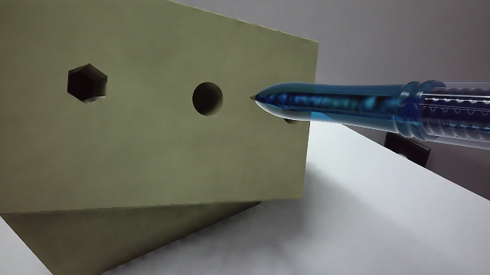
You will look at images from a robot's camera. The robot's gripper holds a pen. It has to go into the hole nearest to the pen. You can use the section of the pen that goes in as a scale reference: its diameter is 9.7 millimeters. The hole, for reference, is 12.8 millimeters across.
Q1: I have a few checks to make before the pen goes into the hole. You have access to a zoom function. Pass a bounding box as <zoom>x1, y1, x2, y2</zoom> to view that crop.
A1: <zoom>120, 0, 310, 190</zoom>
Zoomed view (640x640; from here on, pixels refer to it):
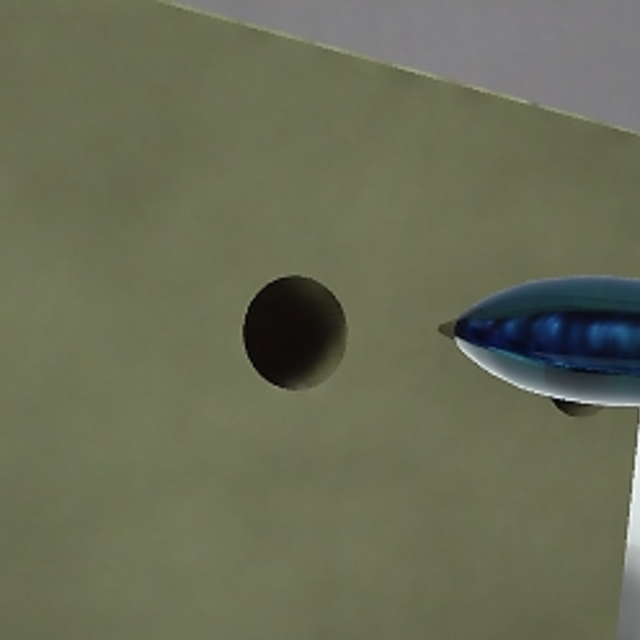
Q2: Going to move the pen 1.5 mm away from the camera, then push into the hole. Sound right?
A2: No. That move goes the wrong way. Swing the pen's rear end 2.5 deg up in the image, pivoting on its leading end. Shift the pen 1.5 mm towards the camera. Then guide it straight in.
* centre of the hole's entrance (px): [296, 333]
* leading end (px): [438, 328]
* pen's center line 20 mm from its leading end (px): [583, 339]
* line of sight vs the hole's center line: 25.0 deg
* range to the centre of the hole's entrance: 12.7 cm
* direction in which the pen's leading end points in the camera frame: [-0.54, -0.14, 0.83]
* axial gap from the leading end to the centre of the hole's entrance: 27.3 mm
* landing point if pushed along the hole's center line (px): [309, 329]
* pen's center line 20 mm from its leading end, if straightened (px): [578, 327]
